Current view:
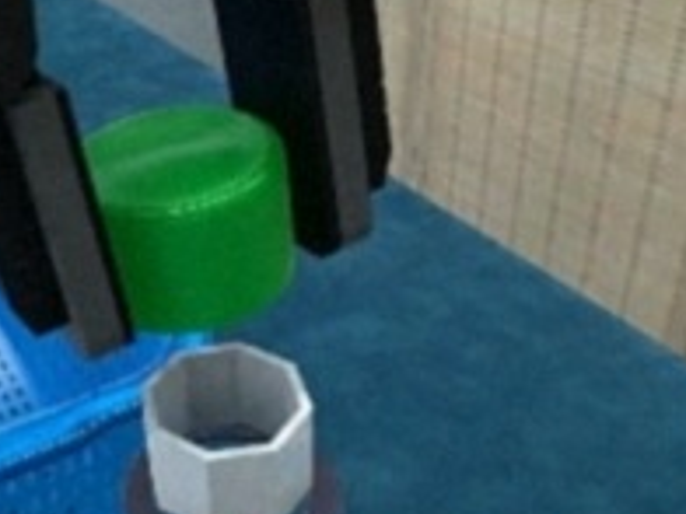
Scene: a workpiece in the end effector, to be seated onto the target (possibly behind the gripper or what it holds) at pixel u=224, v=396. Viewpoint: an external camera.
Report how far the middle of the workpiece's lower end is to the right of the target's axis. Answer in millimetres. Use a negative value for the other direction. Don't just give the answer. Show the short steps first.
Lower end at x=187, y=266, target at x=224, y=396
Gap along the axis ≈ 17.5 mm
Pushed straight on, it lands at x=194, y=357
Its miss has a component of 26.9 px left
Scale that way ≈ 6.67 px/mm
Offset = 26.9 / 6.67 = 4.0 mm
Answer: -4.0
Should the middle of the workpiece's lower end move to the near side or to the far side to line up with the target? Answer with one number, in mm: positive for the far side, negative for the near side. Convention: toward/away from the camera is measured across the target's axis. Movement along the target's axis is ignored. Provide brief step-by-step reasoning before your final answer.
Lower end at x=187, y=266, target at x=224, y=396
Gap along the axis ≈ 17.5 mm
Pushed straight on, it lands at x=194, y=357
Its miss has a component of 40.8 px to the far side
Scale that way ≈ 4.46 px/mm
Offset = 40.8 / 4.46 = 9.1 mm
Answer: -9.1
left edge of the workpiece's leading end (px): x=84, y=278
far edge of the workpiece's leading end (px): x=184, y=209
